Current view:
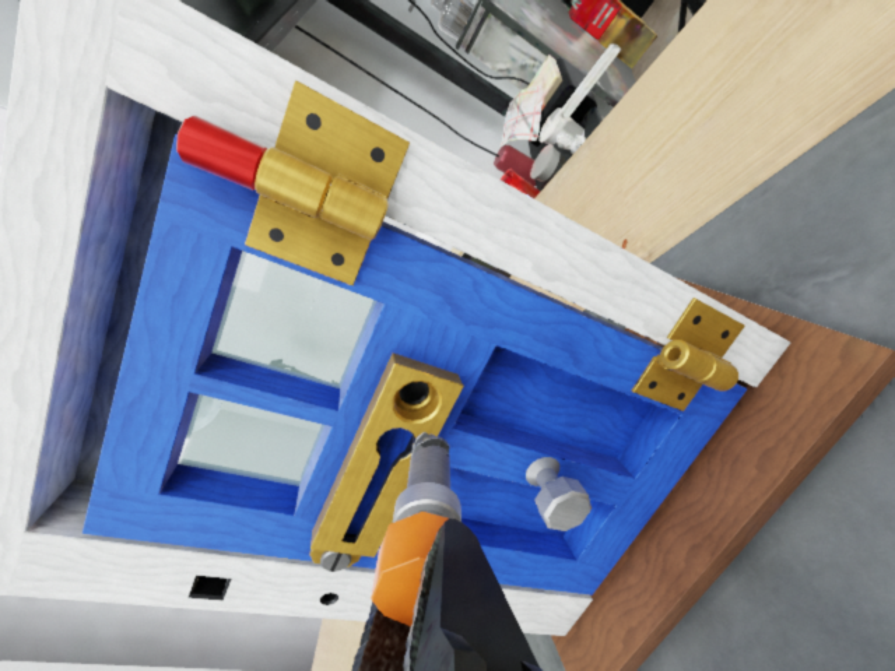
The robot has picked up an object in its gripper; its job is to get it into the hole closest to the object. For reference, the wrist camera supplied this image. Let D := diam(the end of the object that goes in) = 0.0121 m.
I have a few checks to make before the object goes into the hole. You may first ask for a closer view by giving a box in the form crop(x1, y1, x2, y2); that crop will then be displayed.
crop(350, 360, 550, 560)
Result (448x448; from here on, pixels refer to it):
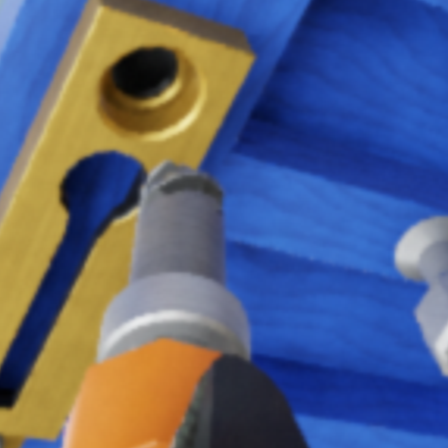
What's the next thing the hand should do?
Swing the object's tail end 11° right and 5° farther from the camera, pivoting on its leading end. Then guide it straight in.
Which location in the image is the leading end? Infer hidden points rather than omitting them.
(183, 169)
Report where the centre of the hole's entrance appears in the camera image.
(151, 93)
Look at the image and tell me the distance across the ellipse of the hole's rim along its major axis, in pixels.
102
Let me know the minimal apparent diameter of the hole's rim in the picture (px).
85
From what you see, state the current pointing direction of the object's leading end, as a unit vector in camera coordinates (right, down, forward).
[-0.01, -0.34, 0.94]
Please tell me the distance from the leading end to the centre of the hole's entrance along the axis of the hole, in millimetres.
25.1
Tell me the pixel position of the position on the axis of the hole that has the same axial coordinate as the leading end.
(175, 182)
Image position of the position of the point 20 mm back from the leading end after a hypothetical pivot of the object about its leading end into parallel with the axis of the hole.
(210, 264)
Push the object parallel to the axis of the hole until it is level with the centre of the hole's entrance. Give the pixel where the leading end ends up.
(157, 82)
